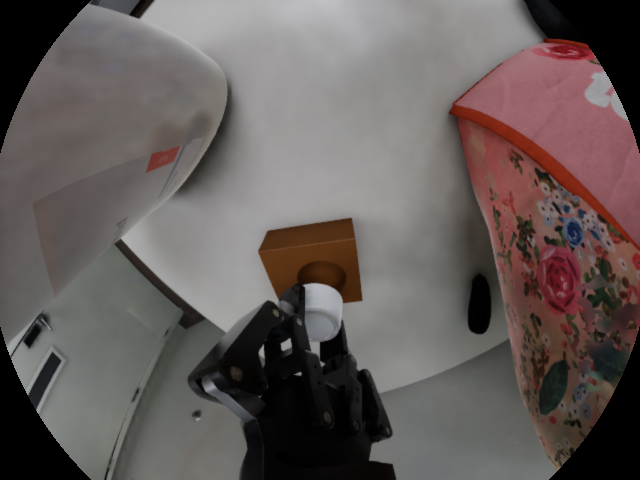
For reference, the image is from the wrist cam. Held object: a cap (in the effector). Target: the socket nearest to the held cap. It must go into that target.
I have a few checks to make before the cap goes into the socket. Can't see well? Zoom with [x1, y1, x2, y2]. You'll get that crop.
[250, 230, 370, 350]
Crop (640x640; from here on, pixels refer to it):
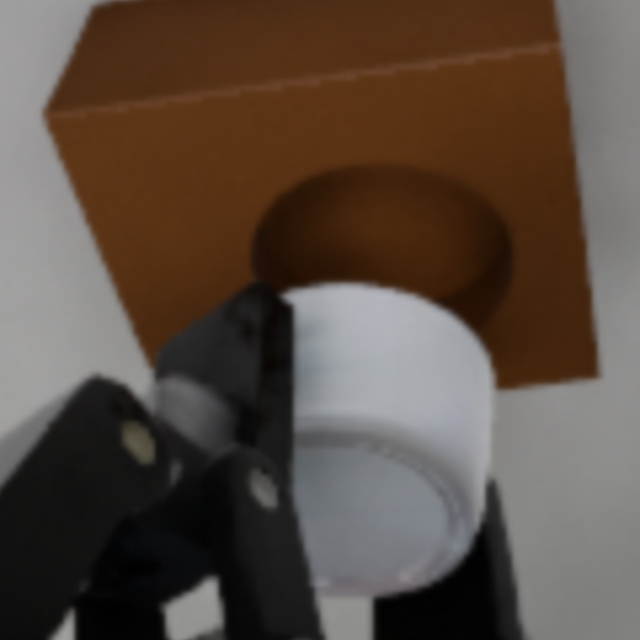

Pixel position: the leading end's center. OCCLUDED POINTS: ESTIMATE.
(352, 385)

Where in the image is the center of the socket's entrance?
(383, 269)

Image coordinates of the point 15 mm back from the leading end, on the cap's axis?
(343, 460)

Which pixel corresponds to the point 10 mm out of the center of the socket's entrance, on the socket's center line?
(381, 309)

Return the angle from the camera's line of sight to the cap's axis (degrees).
48

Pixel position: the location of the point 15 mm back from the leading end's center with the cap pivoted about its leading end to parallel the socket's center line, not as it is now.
(346, 460)

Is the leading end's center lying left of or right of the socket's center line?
left

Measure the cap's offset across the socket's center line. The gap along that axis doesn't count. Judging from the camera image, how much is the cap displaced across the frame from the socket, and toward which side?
3.7 mm toward the left

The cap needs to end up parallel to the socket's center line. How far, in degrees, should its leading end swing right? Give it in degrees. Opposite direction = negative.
-2
